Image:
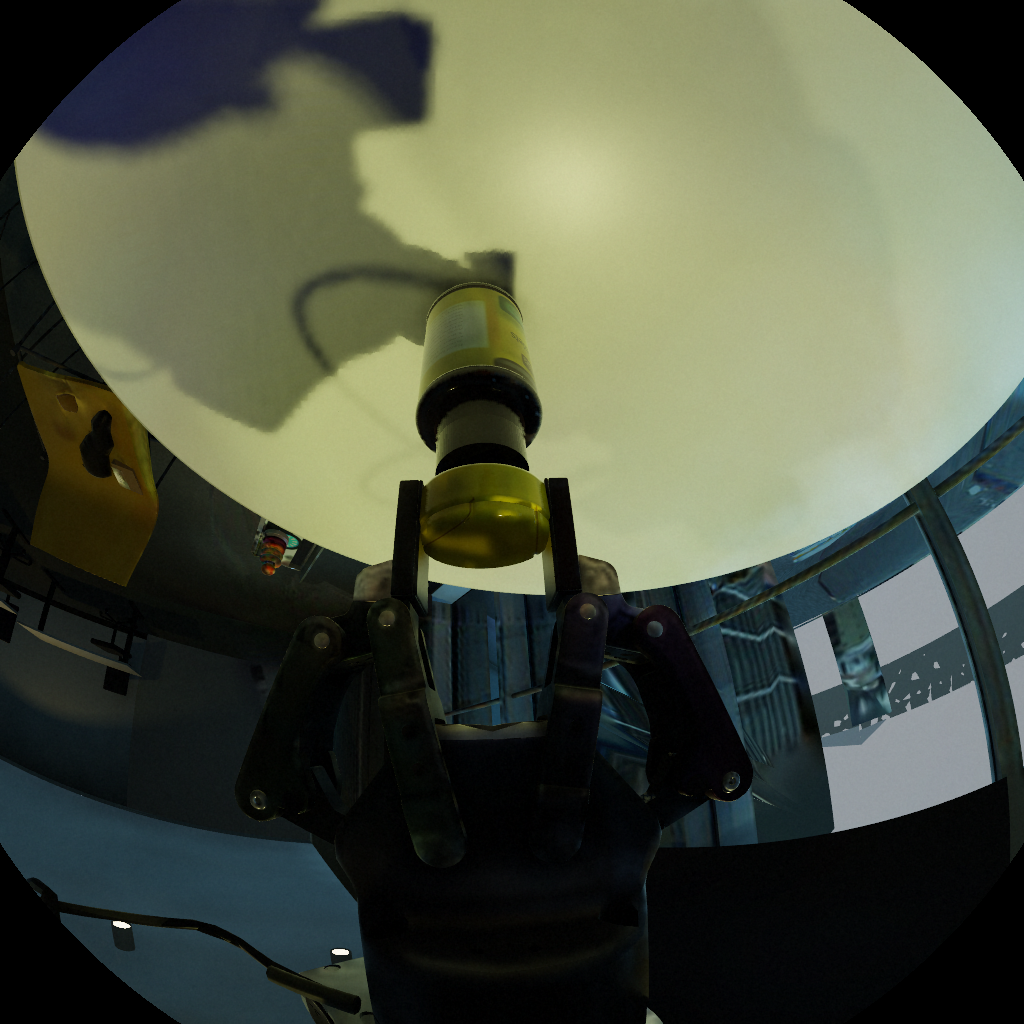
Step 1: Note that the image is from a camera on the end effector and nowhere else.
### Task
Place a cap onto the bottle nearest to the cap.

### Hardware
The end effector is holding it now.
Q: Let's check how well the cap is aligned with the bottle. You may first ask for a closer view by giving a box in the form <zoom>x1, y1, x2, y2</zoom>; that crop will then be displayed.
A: <zoom>380, 360, 580, 560</zoom>
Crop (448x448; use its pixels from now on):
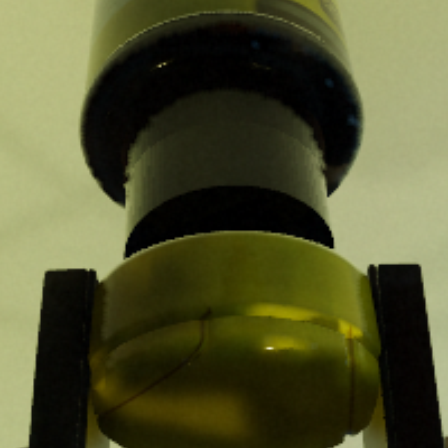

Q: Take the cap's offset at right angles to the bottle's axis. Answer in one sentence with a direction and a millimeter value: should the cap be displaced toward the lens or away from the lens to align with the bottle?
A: It should be displaced 6 mm away from the lens.

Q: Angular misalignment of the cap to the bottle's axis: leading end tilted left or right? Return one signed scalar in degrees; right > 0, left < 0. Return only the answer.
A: 0

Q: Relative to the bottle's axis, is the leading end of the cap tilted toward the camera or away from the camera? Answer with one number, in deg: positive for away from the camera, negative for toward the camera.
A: -5

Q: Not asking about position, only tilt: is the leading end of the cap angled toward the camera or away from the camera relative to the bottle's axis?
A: Toward
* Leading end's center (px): [232, 313]
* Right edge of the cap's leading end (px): [373, 307]
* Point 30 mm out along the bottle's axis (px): [238, 428]
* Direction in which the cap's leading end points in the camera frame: [-0.07, -0.88, 0.48]
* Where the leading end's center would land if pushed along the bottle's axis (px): [228, 233]
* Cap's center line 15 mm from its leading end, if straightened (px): [237, 405]
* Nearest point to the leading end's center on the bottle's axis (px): [233, 338]
